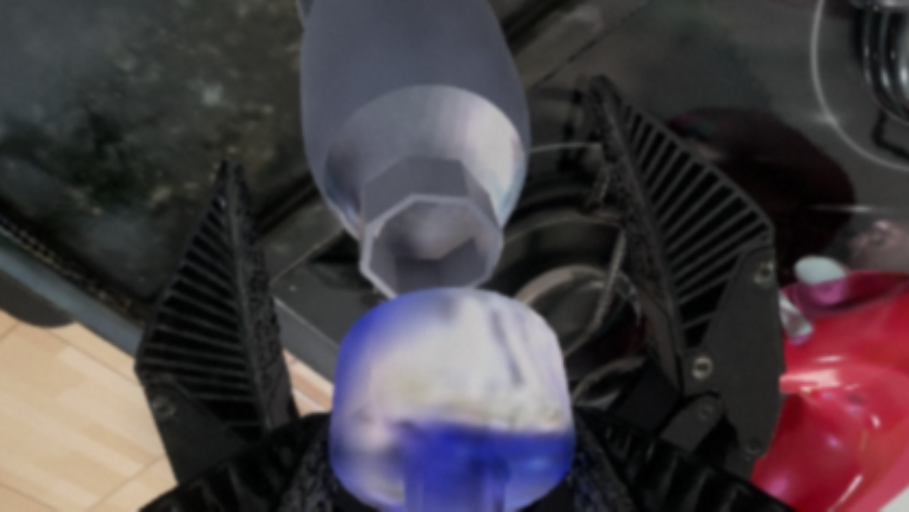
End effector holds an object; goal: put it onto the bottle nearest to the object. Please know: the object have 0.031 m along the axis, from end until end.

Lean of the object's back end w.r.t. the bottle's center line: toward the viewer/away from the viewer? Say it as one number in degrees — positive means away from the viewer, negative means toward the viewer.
5

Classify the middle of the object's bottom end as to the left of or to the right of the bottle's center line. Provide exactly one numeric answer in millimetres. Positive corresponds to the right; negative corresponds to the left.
0

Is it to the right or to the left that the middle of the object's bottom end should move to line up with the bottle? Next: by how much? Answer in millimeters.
0 mm

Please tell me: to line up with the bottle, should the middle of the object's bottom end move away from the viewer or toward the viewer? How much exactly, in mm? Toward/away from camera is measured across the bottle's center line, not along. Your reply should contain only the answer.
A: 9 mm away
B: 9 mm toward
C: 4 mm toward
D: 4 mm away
D

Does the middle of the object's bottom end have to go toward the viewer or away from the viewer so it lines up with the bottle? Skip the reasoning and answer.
away

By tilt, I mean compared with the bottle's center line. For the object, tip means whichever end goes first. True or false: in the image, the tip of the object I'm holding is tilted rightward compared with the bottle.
True

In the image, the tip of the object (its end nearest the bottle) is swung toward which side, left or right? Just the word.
right

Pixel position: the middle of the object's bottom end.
(449, 362)

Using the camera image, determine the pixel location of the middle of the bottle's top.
(431, 252)

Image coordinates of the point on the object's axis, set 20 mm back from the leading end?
(454, 502)

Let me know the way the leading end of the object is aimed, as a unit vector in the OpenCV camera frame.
[-0.02, -0.63, 0.77]

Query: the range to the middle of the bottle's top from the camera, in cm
13.0 cm

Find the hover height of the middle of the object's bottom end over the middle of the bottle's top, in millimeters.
30 mm

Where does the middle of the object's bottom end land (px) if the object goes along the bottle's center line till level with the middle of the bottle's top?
(426, 234)

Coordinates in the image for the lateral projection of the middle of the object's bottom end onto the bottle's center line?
(454, 382)

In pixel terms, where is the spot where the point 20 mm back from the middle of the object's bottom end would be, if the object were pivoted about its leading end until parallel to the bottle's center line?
(471, 490)
